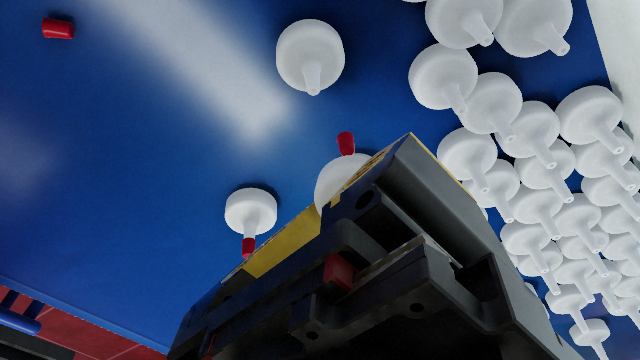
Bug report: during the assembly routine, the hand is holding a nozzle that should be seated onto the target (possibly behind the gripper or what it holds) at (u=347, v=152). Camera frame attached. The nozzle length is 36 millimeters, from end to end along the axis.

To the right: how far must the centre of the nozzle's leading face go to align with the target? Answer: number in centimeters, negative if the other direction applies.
-0.01
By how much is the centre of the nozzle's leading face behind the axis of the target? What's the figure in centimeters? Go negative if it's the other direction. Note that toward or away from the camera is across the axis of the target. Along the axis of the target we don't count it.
0.19
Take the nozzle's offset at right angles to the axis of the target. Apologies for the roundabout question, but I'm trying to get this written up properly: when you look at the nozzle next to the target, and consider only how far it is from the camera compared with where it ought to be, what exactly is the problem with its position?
It's too far from the camera
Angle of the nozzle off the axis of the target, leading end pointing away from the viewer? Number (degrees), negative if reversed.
12
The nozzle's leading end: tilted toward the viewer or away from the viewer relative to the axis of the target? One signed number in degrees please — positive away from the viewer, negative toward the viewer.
12
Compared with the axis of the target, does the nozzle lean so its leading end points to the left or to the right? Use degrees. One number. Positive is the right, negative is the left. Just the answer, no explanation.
10
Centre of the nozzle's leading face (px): (354, 187)
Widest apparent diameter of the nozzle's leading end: 76 px
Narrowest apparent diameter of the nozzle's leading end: 63 px
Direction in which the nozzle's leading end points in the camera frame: [0.14, -0.53, 0.84]
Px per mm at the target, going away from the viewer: 1.7
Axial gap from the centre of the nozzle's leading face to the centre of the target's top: 2.22 cm
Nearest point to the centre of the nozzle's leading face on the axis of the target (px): (353, 184)
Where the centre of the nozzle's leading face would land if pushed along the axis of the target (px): (348, 155)
